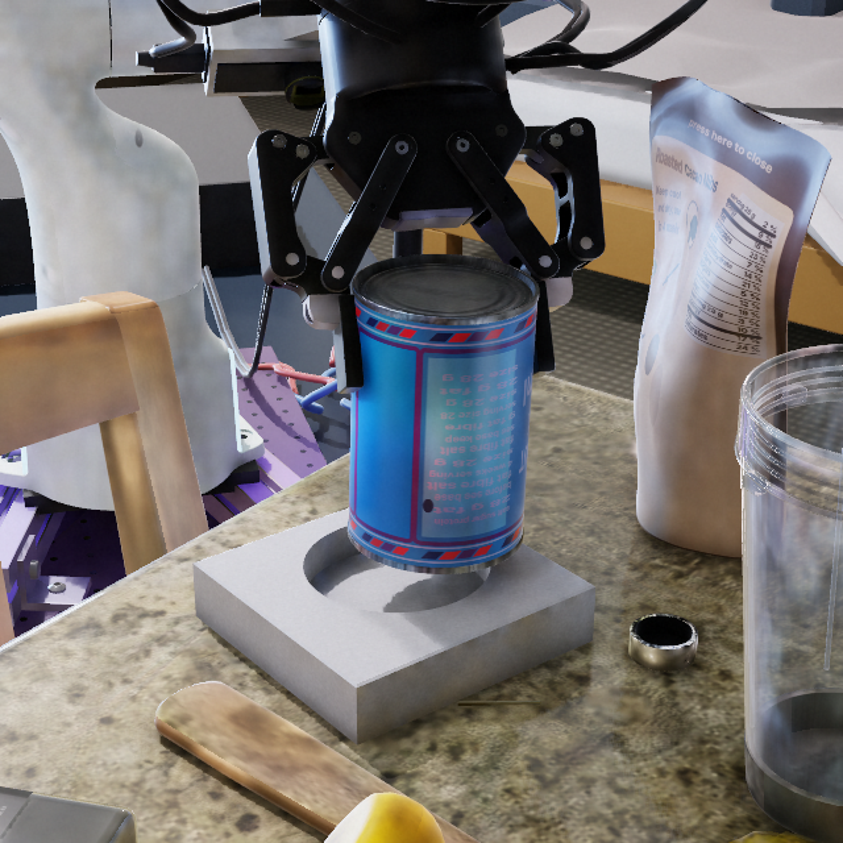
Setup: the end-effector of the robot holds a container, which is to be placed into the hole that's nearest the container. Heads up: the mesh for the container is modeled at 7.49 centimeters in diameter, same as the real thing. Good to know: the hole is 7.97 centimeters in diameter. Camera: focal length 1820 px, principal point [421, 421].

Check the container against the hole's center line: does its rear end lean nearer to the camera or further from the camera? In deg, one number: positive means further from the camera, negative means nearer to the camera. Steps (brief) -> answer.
If it were straight, the container would be seen about 61° from end-on
It's seen about 62° from end-on
Its rear end leans 62 - 61 = 1° further from the camera, so its leading end points nearer to the camera
=> 1
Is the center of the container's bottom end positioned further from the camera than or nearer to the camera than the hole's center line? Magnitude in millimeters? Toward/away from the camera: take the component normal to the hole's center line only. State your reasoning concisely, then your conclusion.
Leading end at [435, 531], hole at [396, 563]
Gap along the axis ≈ 12.9 mm
Pushed straight in, it lands at [435, 558]
Its miss has a component of 5.3 px further from the camera
Scale that way ≈ 1.17 px/mm
Offset = 5.3 / 1.17 = 4.5 mm
=> 4.5 mm further
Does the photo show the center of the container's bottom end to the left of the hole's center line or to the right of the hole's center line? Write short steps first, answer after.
Leading end at [435, 531], hole at [396, 563]
Gap along the axis ≈ 12.9 mm
Pushed straight in, it lands at [435, 558]
Its miss has a component of 38.5 px to the right
Scale that way ≈ 2.34 px/mm
Offset = 38.5 / 2.34 = 16.5 mm
=> Right
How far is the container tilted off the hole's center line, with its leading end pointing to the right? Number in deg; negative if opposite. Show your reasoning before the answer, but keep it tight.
Leading end at [435, 531]
50 mm back along its center line: [440, 424]
If it were straight, that would be at [436, 425]
The difference has a component of 3.9 px to the right
At about 2.42 px/mm, that's 3.9 / 2.42 = 1.6 mm
Its rear end leans asin(1.6 / 50) = 2° that way, so its leading end points to the left
=> -2
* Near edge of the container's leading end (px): [436, 574]
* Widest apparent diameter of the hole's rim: 187 px
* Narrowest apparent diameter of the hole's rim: 93 px
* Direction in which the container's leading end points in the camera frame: [-0.03, 0.91, 0.41]
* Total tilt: 2 degrees
